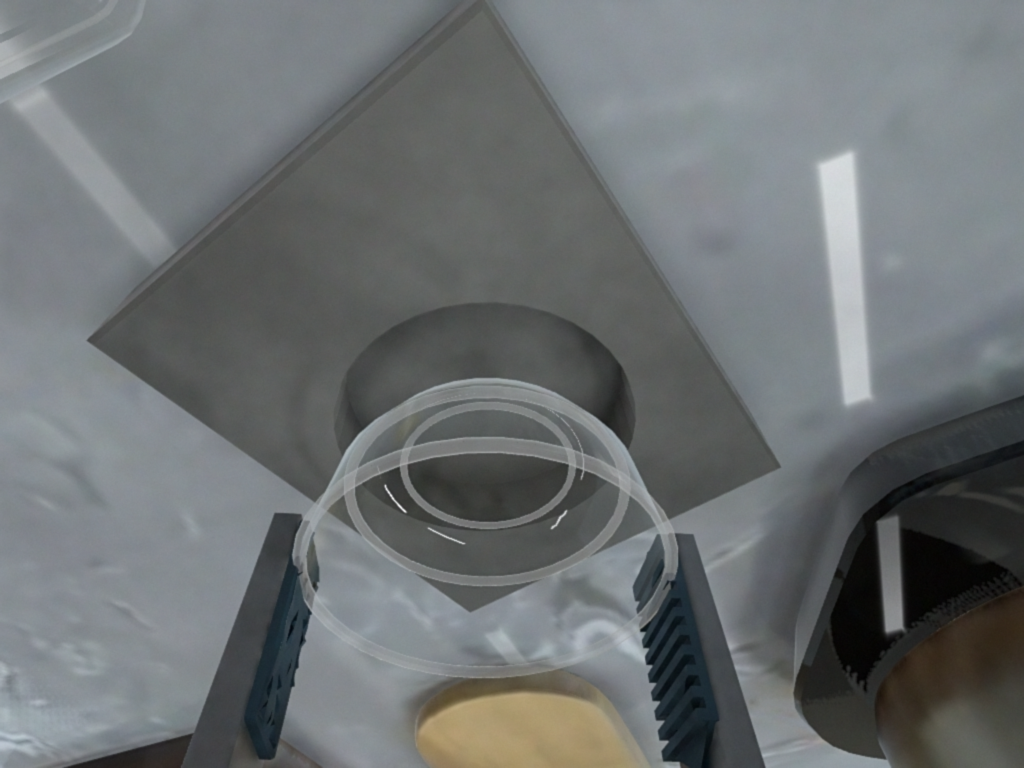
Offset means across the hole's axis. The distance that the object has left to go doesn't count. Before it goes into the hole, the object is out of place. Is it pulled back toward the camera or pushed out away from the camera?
Pushed out
